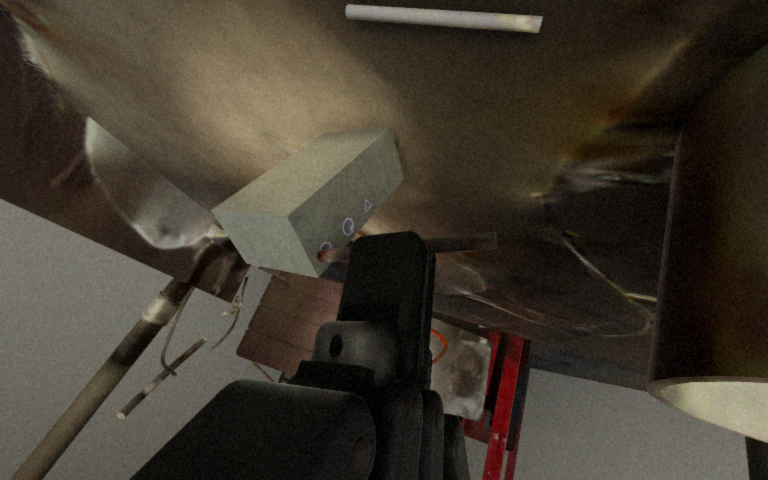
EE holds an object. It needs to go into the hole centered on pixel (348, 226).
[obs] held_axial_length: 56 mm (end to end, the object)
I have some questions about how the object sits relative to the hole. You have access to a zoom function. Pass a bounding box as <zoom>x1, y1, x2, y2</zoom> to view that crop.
<zoom>220, 150, 400, 330</zoom>
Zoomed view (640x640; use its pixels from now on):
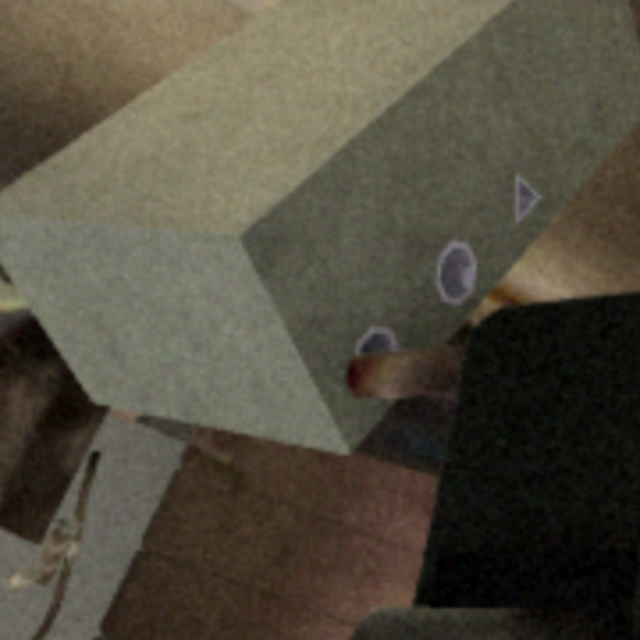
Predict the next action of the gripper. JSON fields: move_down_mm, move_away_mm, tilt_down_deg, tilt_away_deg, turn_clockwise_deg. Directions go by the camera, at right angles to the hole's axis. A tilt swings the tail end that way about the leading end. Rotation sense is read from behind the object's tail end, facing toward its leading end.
{"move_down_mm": -11.5, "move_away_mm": 19.0, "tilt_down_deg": 11, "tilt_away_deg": -4, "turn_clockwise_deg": 0}
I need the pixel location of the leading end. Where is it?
[360, 376]
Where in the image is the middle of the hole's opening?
[456, 273]
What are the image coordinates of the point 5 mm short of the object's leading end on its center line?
[404, 372]
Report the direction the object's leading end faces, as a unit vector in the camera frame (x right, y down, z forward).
[-0.89, 0.09, 0.45]
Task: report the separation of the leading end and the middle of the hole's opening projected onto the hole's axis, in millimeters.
5.1 mm
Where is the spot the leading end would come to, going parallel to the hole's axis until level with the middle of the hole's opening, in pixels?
[321, 370]
